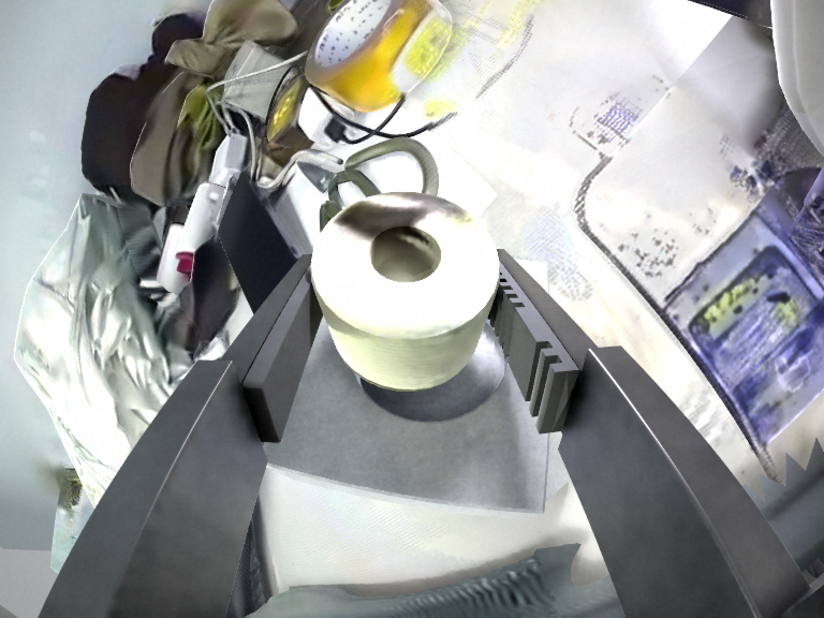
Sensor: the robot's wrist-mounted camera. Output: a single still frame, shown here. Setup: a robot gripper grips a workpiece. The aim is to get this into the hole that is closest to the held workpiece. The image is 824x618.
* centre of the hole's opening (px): (429, 344)
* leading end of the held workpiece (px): (406, 321)
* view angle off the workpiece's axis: 29.8°
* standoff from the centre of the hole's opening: 0.55 cm
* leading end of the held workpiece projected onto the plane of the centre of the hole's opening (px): (408, 331)
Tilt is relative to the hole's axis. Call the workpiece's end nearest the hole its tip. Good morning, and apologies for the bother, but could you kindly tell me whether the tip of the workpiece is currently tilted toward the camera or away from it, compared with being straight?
Away
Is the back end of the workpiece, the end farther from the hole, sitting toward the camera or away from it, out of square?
Toward the camera
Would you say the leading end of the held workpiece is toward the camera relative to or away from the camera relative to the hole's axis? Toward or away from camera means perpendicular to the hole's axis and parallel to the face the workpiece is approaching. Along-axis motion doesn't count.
away
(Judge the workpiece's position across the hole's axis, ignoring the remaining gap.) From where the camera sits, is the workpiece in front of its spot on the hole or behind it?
behind
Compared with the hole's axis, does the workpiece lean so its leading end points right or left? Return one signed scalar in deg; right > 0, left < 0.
-5.6
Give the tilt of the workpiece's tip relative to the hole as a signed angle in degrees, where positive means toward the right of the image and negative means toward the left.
-5.6°
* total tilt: 7.0°
